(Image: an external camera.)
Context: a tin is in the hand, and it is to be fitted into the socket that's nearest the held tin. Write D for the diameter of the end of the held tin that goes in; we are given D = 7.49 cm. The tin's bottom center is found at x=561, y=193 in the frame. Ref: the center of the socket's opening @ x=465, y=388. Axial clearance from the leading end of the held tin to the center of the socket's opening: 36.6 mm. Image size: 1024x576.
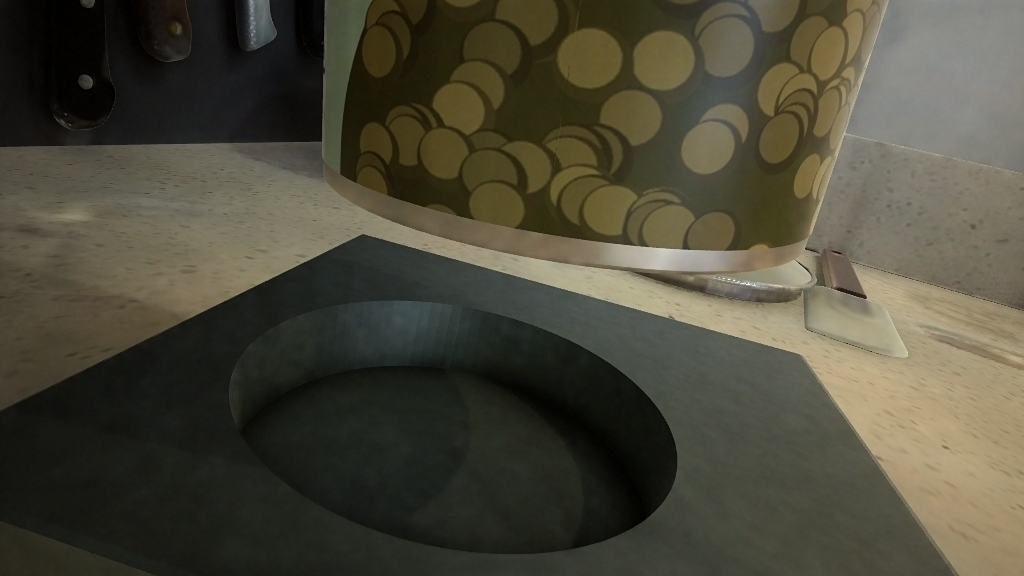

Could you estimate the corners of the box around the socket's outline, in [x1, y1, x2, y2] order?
[230, 300, 677, 553]
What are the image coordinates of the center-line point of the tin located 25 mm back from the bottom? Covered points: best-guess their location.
x=588, y=28
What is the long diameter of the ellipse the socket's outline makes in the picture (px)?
455 px
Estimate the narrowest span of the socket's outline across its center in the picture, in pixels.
238 px
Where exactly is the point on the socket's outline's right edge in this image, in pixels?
x=673, y=438
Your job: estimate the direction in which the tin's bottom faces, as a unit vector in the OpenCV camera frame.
[-0.13, 0.92, 0.36]
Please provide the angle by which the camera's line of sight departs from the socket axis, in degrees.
61 degrees
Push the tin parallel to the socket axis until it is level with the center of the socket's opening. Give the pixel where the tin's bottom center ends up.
x=511, y=386
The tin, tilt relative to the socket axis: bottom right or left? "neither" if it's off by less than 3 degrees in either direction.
right
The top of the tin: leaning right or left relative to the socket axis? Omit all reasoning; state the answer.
left
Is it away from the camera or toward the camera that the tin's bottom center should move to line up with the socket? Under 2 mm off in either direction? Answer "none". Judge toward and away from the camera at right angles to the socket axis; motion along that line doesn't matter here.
toward
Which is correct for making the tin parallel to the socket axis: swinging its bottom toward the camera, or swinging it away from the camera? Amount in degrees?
toward, 2 degrees
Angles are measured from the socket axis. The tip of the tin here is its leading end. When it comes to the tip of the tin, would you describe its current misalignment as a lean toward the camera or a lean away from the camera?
Away
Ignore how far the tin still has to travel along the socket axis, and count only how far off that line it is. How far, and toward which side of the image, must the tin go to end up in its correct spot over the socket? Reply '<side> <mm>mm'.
left 8.0mm
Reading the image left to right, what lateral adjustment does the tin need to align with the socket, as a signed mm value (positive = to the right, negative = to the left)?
-8.0 mm
